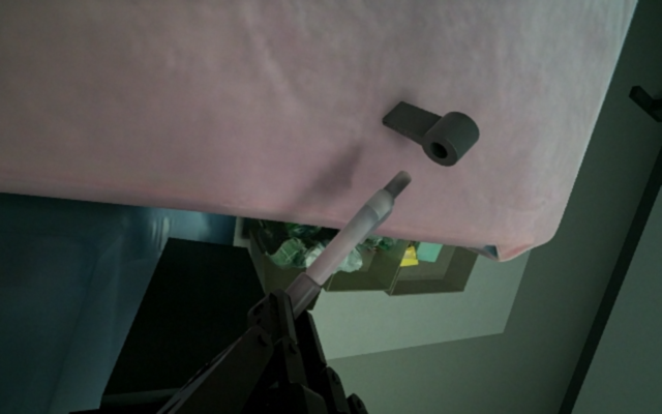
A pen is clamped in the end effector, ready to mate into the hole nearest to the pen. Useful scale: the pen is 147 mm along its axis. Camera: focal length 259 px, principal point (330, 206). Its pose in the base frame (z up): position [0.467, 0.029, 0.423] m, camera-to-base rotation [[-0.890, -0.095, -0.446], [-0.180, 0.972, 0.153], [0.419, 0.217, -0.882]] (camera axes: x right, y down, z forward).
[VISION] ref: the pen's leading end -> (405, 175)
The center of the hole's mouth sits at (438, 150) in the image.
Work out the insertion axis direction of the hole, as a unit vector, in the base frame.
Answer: [-0.64, -0.77, 0.00]
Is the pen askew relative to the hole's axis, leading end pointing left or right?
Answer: left
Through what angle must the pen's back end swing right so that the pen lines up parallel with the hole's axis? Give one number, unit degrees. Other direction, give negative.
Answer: -2.9
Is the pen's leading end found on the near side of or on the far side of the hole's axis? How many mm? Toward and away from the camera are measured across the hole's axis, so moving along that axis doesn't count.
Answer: near side, 3.5 mm
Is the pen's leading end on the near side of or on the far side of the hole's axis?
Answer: near side
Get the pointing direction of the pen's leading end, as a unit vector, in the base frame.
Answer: [-0.63, -0.77, -0.08]
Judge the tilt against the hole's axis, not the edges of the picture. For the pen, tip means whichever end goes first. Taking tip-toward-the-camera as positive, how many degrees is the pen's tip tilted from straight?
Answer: -3.7 degrees
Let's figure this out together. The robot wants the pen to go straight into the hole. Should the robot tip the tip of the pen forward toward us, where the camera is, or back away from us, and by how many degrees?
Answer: Forward toward us, 3.7 degrees.
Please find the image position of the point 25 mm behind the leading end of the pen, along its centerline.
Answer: (383, 200)
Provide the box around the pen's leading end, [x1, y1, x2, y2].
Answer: [399, 169, 412, 181]
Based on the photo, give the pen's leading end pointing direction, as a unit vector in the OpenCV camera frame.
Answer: [0.67, -0.70, 0.24]
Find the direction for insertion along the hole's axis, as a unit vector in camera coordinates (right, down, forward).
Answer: [0.71, -0.68, 0.17]
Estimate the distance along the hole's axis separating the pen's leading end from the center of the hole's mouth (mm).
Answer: 32.6 mm
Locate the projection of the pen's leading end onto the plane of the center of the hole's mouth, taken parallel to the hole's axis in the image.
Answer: (436, 144)
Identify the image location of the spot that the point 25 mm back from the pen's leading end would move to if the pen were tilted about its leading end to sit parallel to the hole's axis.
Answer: (381, 200)
